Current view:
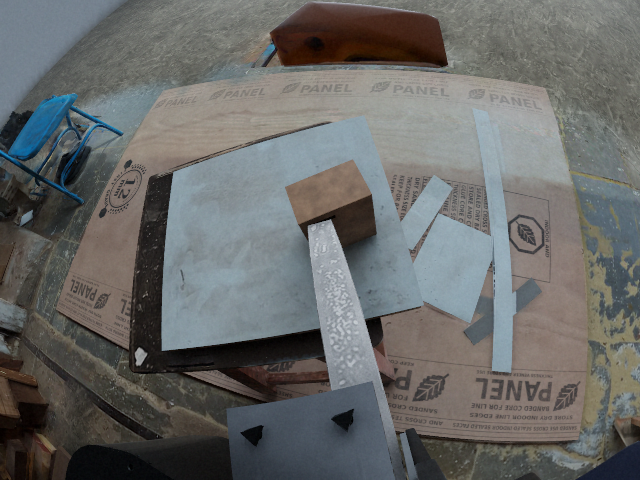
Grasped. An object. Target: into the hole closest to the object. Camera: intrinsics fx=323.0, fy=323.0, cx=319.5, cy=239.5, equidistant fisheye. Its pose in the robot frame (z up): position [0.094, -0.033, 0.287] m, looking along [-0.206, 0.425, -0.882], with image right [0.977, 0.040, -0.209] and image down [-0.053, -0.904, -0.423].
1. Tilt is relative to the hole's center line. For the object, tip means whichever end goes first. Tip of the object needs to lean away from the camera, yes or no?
No
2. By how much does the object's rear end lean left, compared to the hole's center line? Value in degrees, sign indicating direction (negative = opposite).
6
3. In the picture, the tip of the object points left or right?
right
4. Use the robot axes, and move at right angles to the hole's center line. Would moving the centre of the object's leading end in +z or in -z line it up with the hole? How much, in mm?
3.9 mm -z
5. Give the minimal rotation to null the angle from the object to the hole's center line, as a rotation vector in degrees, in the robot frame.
[16, 6, 5]
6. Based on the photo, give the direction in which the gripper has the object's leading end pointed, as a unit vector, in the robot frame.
[-0.26, 0.92, -0.30]
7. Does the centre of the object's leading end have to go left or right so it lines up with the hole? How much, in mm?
2.8 mm right
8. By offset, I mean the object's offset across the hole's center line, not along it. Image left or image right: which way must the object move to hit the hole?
Image right
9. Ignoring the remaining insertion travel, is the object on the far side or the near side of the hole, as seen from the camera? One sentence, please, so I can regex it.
It is on the near side.
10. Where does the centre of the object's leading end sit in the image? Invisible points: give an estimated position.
[319, 223]
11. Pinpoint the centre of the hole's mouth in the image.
[322, 221]
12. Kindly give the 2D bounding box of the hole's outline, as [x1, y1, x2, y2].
[308, 214, 336, 228]
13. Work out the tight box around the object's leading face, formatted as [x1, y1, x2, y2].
[306, 219, 332, 228]
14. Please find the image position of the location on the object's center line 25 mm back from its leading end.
[324, 246]
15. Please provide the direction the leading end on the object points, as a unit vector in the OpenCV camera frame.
[-0.16, -0.69, 0.70]
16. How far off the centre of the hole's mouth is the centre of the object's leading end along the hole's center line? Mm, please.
3.4 mm
